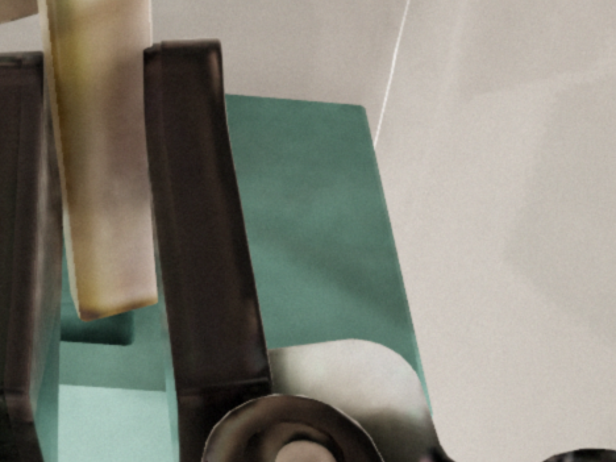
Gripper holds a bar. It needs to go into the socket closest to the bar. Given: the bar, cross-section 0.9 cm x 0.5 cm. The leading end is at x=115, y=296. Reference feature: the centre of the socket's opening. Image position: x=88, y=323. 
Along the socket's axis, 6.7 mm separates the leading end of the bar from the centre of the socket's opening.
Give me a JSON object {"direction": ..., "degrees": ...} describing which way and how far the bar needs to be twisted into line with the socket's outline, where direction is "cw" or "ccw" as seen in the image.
{"direction": "cw", "degrees": 17}

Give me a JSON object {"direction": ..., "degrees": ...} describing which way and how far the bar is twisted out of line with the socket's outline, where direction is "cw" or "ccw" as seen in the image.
{"direction": "ccw", "degrees": 17}
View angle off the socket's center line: 48°

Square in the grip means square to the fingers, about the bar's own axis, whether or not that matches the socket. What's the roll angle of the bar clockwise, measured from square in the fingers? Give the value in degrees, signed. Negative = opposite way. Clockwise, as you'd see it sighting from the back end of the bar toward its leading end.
-15

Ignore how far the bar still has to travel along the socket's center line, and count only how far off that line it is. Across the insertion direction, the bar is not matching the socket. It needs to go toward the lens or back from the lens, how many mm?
Back from the lens, 2.6 mm.

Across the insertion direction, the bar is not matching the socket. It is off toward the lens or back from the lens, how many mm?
Toward the lens, 2.6 mm.

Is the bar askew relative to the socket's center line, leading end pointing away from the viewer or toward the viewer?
Away

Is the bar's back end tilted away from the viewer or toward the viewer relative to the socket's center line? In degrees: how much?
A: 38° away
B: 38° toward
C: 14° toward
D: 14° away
C

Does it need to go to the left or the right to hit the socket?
left
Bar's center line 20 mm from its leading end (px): x=107, y=177

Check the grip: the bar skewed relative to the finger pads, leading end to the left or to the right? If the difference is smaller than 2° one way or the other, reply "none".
none
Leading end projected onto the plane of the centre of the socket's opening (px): x=110, y=342

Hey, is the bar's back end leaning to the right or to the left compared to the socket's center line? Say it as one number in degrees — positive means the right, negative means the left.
-6

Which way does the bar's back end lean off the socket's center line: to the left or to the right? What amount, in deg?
6° left
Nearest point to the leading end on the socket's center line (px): x=93, y=277
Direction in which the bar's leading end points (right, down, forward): [0.02, 0.64, 0.77]
